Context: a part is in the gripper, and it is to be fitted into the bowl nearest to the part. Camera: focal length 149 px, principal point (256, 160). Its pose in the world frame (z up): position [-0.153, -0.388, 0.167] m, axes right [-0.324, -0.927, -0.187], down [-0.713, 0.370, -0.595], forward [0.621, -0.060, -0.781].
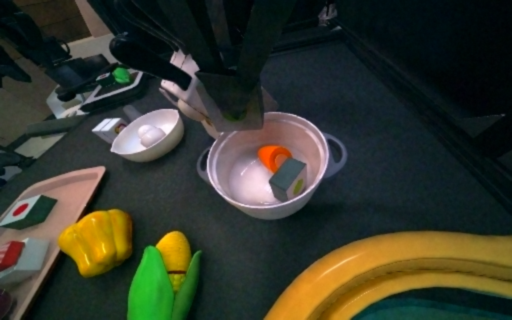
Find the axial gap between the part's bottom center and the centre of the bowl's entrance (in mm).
35.4 mm
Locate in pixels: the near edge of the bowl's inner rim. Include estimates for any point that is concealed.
(280, 204)
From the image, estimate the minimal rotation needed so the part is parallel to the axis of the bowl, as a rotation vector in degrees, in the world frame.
[-1, 1, 0]
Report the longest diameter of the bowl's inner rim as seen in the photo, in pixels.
119 px
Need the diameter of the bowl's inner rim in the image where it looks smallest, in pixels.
91 px
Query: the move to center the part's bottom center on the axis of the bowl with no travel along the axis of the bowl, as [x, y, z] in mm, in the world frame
[-4.8, -11.7, 0.0]
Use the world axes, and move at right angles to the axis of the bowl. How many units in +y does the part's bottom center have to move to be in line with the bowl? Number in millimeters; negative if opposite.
-11.7
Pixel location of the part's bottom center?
(241, 122)
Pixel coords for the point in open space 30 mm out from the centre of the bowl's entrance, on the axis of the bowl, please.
(258, 125)
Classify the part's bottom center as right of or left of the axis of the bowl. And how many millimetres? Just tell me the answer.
left, 12.3 mm
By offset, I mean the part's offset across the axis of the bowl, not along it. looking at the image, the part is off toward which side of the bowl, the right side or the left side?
the left side
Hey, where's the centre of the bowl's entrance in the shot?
(263, 149)
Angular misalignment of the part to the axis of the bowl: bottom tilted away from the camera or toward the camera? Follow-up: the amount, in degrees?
away, 1 degree
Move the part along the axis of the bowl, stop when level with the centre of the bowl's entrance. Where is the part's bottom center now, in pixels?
(250, 150)
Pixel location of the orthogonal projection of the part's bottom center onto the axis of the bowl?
(256, 120)
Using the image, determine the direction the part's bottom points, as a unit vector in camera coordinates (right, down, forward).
[0.16, 0.59, 0.79]
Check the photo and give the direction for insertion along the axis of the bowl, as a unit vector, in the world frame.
[0.00, 0.00, -1.00]
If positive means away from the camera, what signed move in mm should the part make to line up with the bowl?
-3.2 mm
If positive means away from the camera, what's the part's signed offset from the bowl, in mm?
+3.2 mm
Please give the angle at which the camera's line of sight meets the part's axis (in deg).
53 degrees
